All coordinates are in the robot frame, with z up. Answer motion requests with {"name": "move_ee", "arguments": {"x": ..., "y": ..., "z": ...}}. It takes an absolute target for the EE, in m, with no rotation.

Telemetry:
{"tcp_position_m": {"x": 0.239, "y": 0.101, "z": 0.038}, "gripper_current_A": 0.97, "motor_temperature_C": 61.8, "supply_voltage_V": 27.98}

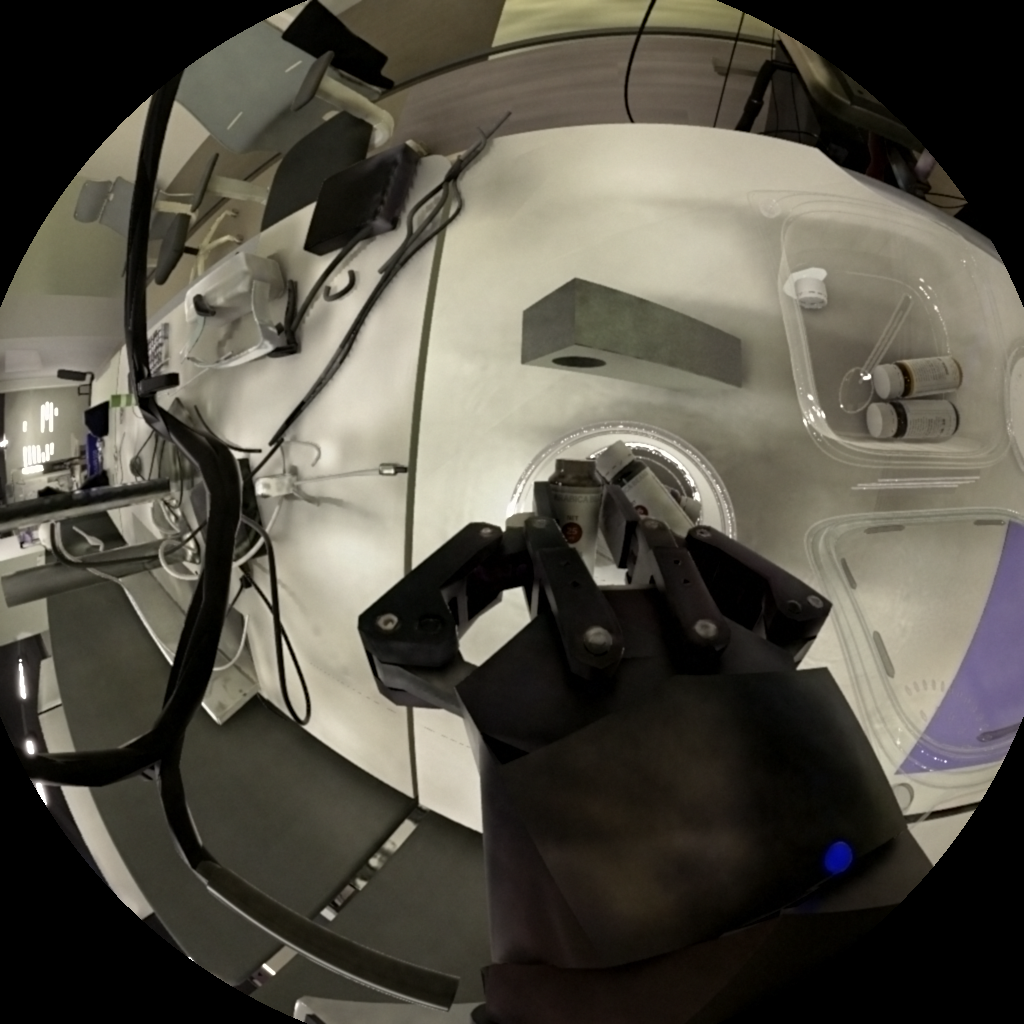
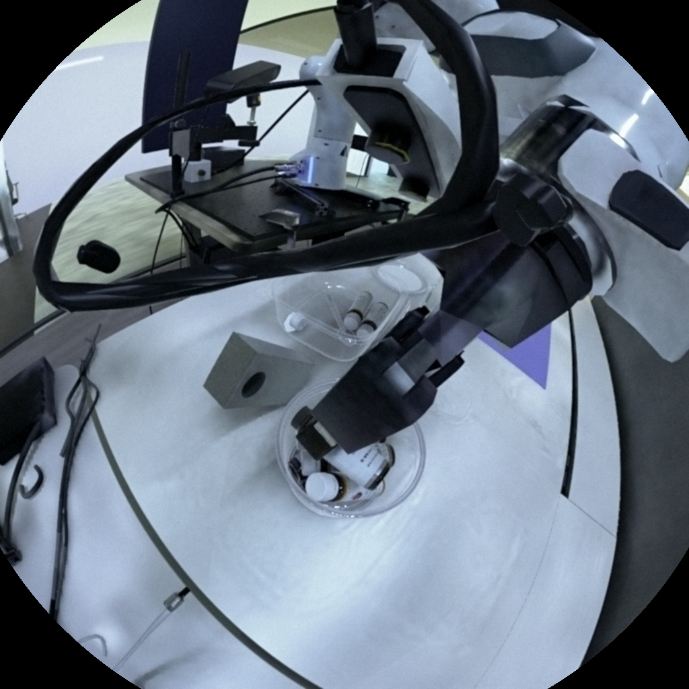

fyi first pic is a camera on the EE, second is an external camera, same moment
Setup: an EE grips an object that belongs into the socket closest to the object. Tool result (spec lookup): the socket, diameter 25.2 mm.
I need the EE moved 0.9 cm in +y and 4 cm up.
{"name": "move_ee", "arguments": {"x": 0.239, "y": 0.110, "z": 0.078}}
